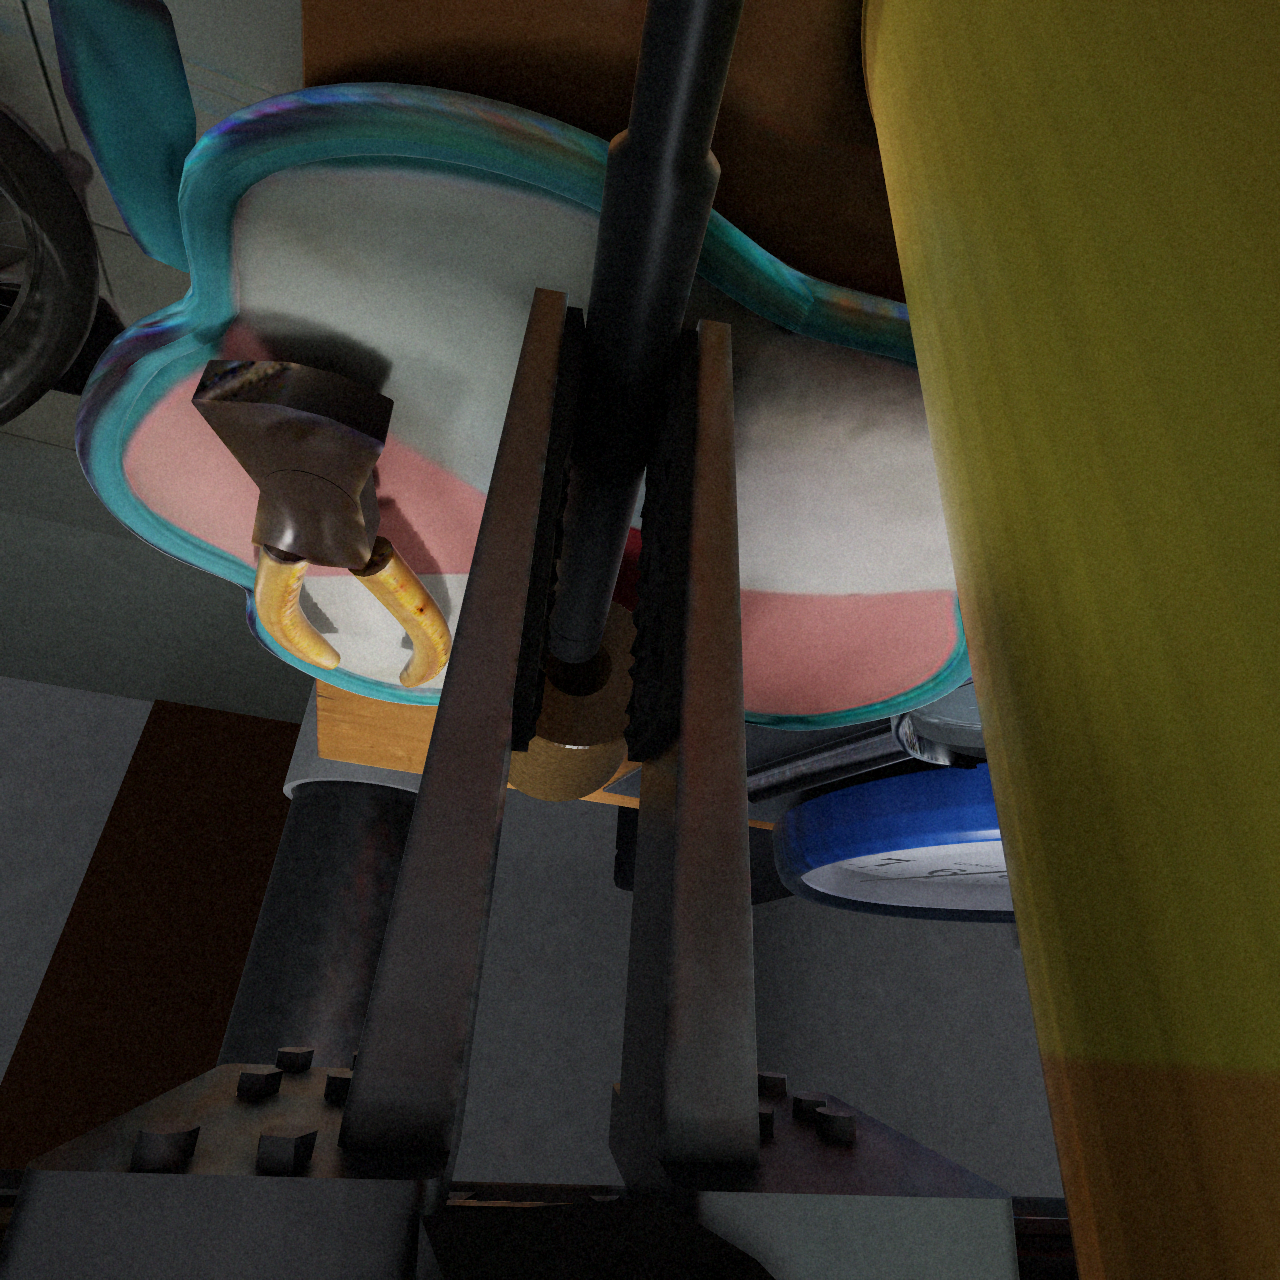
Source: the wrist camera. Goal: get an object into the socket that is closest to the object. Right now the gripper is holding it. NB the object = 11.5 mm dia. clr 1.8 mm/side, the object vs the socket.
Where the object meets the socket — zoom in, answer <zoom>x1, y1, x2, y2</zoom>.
<zoom>460, 530, 670, 740</zoom>
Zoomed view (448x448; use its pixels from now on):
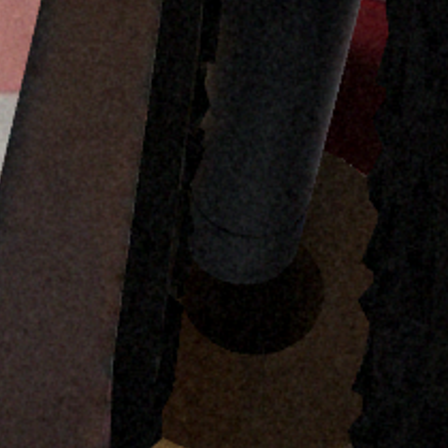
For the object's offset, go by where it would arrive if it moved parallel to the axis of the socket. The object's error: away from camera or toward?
Away from the camera.
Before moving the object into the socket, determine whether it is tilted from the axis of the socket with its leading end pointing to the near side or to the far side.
Near side
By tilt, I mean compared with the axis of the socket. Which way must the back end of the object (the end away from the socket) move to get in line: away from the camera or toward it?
Toward it
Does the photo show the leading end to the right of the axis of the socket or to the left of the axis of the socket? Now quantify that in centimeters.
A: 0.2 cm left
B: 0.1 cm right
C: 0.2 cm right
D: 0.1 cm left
A
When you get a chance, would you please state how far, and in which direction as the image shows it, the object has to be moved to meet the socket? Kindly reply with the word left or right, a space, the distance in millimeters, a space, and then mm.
right 2 mm
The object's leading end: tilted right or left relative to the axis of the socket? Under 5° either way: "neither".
neither
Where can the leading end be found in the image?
(241, 236)
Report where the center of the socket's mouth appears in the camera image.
(252, 287)
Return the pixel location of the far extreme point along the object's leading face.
(255, 188)
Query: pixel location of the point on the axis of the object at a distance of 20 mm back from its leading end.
(262, 125)
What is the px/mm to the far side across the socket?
8.6
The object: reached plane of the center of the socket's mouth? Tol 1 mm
No
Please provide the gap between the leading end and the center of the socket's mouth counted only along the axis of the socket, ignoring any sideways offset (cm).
0.8
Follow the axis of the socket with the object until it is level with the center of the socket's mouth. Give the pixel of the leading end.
(232, 269)
